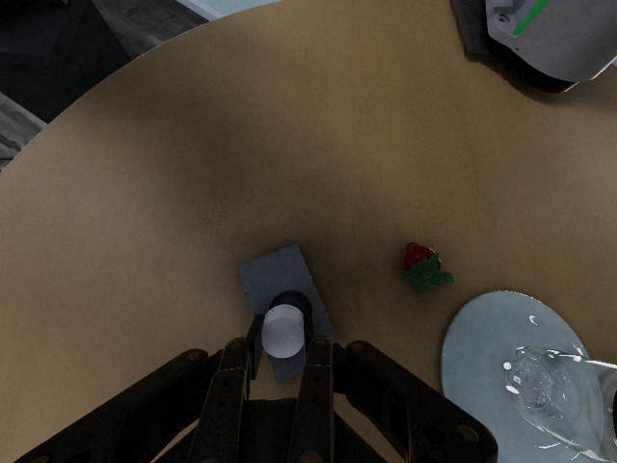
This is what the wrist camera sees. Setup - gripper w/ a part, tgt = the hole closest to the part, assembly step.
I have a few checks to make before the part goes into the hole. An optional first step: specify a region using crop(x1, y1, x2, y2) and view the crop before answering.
crop(210, 260, 340, 390)
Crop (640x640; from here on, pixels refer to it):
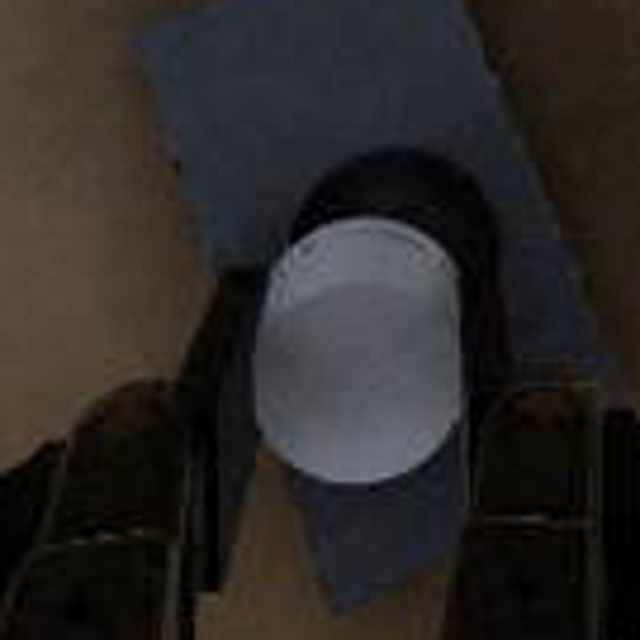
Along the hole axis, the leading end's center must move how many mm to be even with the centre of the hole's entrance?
Unclear when looking along the axis: probably 0 to 9 mm. A side view would help.
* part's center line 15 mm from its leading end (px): (358, 376)
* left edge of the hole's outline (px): (280, 268)
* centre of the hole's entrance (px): (396, 267)
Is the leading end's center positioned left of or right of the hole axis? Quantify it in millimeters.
left, 5 mm
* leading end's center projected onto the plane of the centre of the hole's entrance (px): (365, 309)
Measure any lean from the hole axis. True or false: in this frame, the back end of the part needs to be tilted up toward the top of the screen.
True
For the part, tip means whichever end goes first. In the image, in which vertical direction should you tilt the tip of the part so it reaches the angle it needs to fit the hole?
Down
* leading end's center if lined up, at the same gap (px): (397, 272)
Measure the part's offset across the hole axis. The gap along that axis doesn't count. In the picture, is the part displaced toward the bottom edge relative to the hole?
Yes
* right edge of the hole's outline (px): (510, 265)
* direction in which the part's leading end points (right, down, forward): [-0.05, -0.11, 0.99]
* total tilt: 21.0 deg
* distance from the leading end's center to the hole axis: 8 mm
